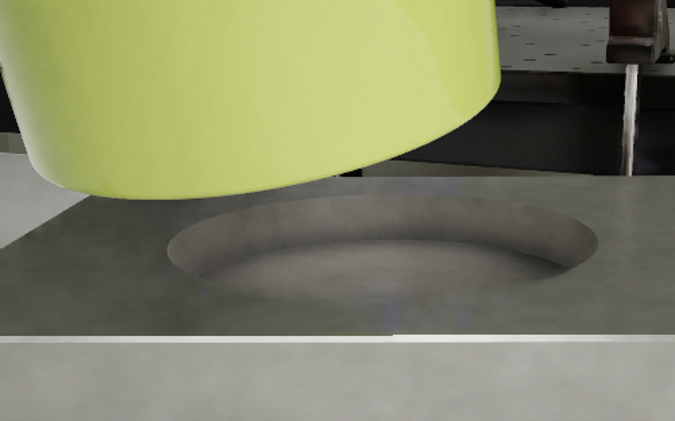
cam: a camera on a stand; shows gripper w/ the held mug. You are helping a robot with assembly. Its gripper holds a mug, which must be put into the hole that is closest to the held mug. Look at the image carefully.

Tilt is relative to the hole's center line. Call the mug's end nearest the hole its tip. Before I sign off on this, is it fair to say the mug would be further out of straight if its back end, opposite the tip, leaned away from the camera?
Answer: No
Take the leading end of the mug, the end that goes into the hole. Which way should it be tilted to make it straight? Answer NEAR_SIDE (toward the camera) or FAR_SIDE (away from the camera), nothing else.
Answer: NEAR_SIDE
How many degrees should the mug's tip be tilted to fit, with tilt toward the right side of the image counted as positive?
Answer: -8°
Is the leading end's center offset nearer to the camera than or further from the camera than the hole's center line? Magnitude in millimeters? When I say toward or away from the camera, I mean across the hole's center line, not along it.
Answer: 15.0 mm nearer
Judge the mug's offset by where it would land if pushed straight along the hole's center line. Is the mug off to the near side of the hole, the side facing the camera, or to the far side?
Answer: near
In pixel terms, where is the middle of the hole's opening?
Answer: (384, 236)
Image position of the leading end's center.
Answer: (270, 106)
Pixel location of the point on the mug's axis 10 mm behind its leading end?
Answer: (258, 51)
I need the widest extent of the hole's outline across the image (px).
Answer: 430
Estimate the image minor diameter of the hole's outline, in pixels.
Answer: 105
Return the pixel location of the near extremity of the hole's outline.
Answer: (399, 298)
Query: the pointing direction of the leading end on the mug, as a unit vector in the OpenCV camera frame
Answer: [0.13, 0.88, 0.45]
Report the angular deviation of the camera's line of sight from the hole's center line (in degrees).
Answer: 76
